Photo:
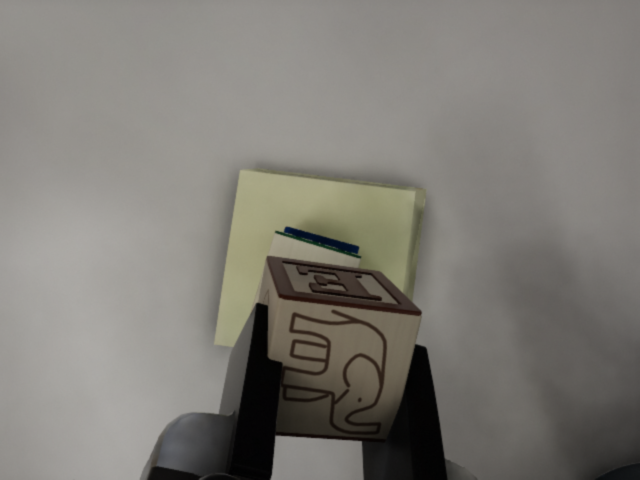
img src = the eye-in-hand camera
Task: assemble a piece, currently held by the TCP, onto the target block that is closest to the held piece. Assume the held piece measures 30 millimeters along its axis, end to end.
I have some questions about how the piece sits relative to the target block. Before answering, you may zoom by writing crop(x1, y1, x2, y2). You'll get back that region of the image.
crop(250, 190, 480, 420)
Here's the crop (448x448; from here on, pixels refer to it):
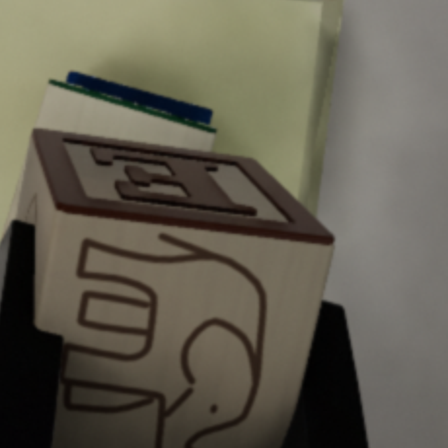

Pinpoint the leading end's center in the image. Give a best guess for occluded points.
(124,251)

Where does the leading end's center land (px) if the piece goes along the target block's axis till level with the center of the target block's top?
(136,219)

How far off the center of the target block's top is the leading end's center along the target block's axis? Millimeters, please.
Unclear from nearly end-on: about 29 to 47 mm. A look from the side would help.

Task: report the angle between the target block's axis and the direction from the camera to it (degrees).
6°

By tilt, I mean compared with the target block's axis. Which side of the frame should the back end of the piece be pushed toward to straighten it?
Left

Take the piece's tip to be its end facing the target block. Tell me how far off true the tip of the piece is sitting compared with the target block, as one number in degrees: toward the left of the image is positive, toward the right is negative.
13°

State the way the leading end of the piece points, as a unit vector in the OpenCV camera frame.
[-0.18, -0.23, 0.96]

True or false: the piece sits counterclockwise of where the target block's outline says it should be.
True.

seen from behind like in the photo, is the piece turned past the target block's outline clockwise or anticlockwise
anticlockwise

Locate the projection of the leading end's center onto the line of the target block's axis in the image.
(87,211)

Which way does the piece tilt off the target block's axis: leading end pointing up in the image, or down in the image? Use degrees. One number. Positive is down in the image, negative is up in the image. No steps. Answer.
-14

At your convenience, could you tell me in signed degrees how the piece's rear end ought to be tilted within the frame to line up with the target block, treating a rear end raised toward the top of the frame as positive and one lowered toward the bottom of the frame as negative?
+14°

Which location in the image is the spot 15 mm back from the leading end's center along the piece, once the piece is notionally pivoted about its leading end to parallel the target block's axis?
(117,269)

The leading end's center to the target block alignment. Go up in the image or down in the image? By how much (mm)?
up, 5.1 mm

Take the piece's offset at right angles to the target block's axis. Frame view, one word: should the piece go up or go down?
up

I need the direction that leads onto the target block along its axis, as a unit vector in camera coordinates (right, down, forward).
[0.04, 0.01, 1.00]
